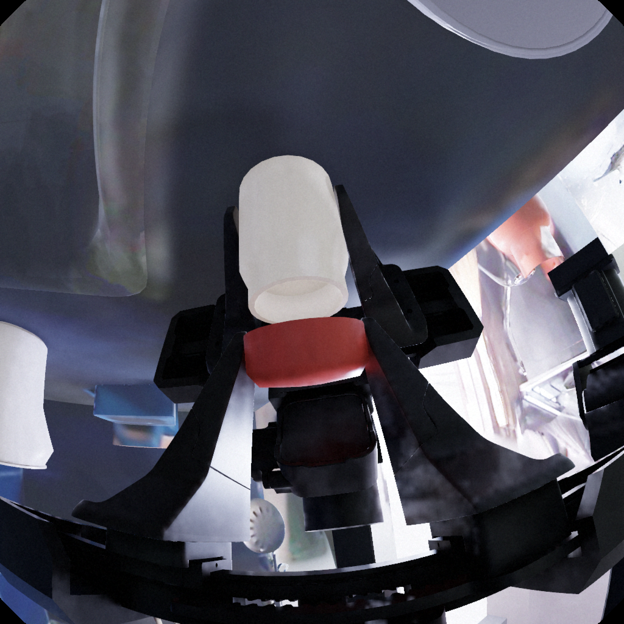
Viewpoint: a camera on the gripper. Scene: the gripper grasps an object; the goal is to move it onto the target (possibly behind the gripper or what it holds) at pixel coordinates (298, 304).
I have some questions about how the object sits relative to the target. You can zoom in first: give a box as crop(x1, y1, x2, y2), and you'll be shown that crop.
crop(190, 210, 400, 420)
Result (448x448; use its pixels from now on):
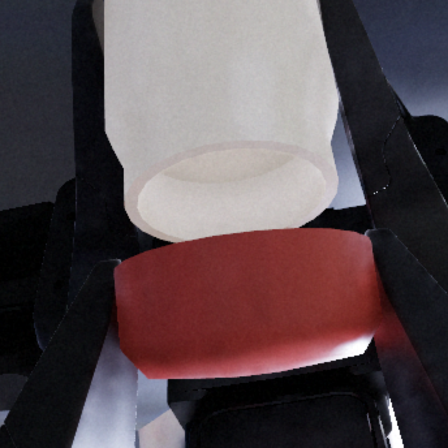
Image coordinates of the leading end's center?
[243, 263]
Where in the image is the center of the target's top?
[232, 201]
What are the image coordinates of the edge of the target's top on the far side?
[238, 244]
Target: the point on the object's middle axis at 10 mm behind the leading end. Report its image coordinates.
[250, 324]
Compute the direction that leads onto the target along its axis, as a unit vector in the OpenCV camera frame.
[-0.13, -0.89, 0.44]
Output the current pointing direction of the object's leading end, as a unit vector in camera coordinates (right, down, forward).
[-0.12, -0.96, 0.26]
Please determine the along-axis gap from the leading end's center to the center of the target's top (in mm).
8
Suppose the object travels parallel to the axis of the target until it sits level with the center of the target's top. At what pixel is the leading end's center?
[237, 219]
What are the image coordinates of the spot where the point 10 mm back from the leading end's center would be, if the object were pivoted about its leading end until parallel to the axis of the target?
[250, 322]
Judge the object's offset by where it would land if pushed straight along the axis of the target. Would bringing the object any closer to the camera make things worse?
No
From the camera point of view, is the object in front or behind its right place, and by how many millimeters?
Behind, 7 mm
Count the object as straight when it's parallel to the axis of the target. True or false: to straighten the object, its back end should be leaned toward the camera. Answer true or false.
true
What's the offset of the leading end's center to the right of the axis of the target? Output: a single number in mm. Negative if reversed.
0
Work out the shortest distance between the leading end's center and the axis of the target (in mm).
7
